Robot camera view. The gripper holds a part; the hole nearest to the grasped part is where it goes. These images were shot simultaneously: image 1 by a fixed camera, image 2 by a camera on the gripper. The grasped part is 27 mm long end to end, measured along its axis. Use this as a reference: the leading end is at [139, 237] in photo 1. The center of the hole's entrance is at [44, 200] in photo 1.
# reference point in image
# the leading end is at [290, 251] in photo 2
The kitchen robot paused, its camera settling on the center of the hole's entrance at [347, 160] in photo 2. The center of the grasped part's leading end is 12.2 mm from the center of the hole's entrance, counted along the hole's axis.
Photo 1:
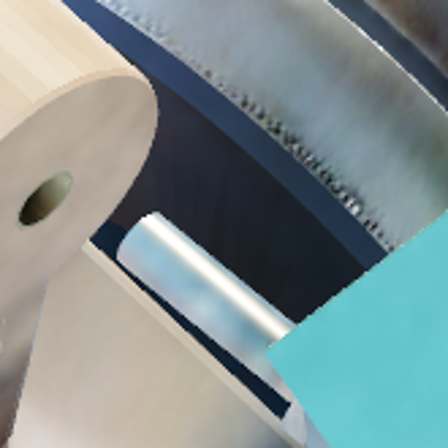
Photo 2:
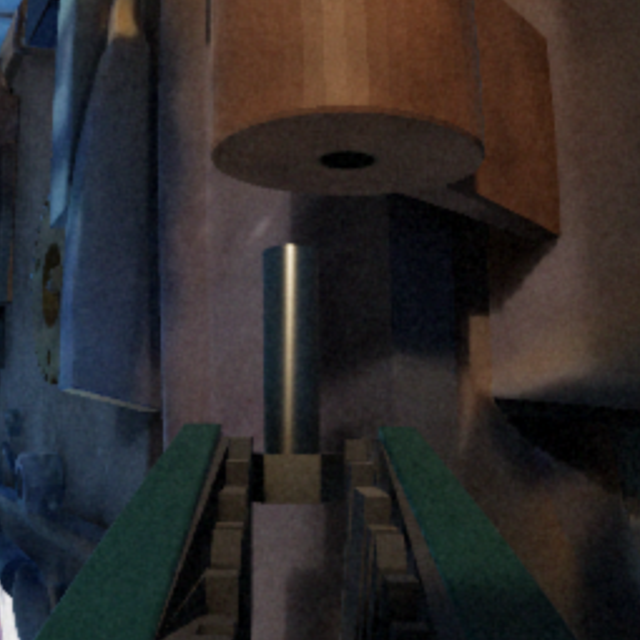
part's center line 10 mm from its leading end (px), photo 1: [220, 304]
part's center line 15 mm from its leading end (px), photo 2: [291, 387]
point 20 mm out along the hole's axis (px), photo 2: [349, 325]
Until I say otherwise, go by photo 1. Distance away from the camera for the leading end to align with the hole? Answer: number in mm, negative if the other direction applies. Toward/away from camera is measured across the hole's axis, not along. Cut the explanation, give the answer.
7.5
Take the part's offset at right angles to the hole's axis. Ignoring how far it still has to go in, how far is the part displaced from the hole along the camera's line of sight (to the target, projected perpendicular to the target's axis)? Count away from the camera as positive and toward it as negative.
-7.5 mm
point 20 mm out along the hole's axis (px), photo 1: [191, 332]
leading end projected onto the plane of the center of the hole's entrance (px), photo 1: [44, 152]
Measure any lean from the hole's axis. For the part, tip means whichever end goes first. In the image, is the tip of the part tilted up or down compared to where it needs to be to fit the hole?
down
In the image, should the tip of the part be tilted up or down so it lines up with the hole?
up
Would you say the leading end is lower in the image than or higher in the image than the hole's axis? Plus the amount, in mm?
3.4 mm higher
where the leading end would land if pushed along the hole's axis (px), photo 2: [289, 146]
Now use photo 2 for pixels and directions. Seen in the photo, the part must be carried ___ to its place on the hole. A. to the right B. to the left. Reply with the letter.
A
